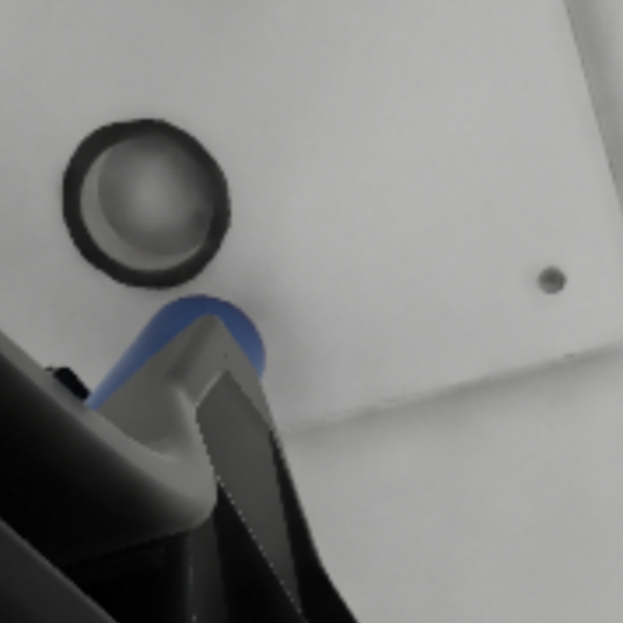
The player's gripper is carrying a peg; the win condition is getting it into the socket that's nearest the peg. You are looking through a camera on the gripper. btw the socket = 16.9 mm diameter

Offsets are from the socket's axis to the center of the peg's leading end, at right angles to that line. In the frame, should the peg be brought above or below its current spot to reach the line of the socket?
Above

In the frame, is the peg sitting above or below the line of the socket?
Below

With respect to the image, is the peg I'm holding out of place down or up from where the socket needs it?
down

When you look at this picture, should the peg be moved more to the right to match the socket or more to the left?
left
